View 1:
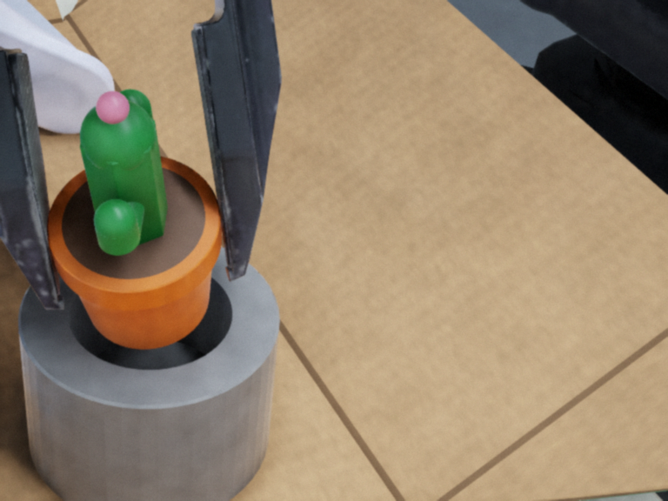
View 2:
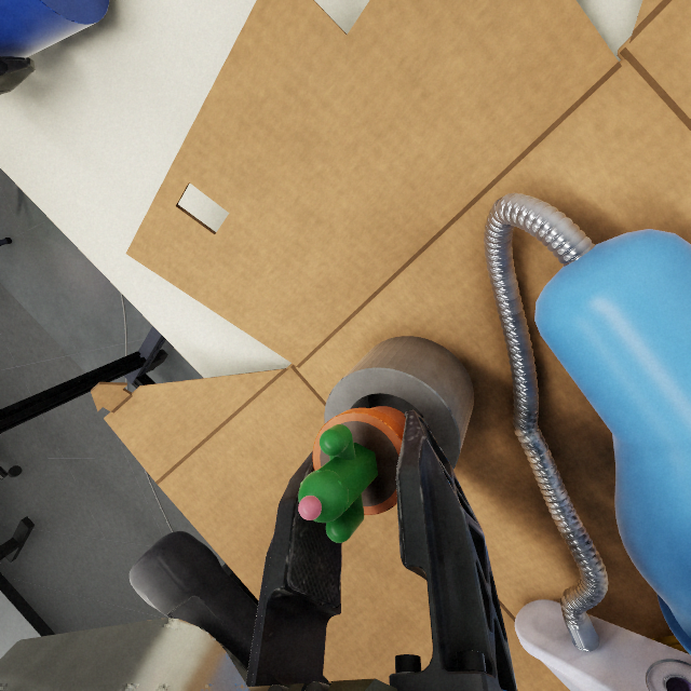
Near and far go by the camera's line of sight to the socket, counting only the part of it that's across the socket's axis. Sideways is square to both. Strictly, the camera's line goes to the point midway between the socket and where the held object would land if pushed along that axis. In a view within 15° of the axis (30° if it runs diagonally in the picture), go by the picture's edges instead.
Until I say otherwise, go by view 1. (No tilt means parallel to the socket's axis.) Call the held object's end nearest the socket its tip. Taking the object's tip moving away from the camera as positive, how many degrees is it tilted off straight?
15°

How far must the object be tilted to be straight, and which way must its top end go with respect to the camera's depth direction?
15 degrees, top end away from the camera

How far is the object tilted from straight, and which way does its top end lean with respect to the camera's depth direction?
15 degrees, top end toward the camera

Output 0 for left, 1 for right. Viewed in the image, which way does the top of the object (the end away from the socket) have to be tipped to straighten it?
1

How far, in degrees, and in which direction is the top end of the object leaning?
6° to the left

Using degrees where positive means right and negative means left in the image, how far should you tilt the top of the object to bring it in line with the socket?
6°
